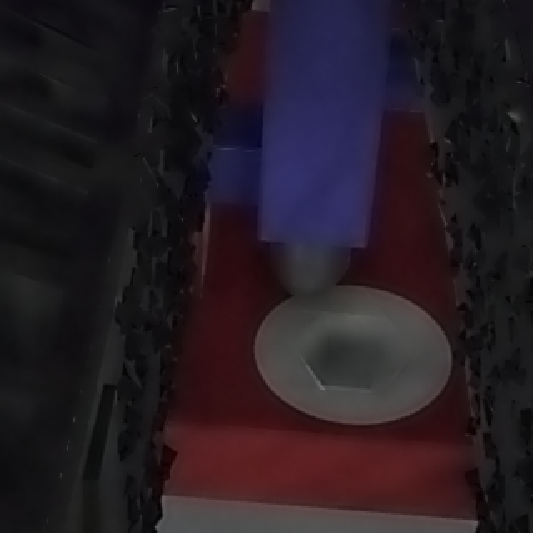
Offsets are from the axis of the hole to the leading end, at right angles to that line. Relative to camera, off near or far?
Far
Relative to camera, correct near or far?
Near
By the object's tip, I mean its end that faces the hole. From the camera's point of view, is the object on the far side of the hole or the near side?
The far side
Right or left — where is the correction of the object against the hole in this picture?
Right
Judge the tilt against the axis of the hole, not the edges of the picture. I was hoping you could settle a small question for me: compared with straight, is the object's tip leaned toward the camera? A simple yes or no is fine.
No
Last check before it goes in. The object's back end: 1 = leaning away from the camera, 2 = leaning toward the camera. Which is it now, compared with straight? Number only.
2
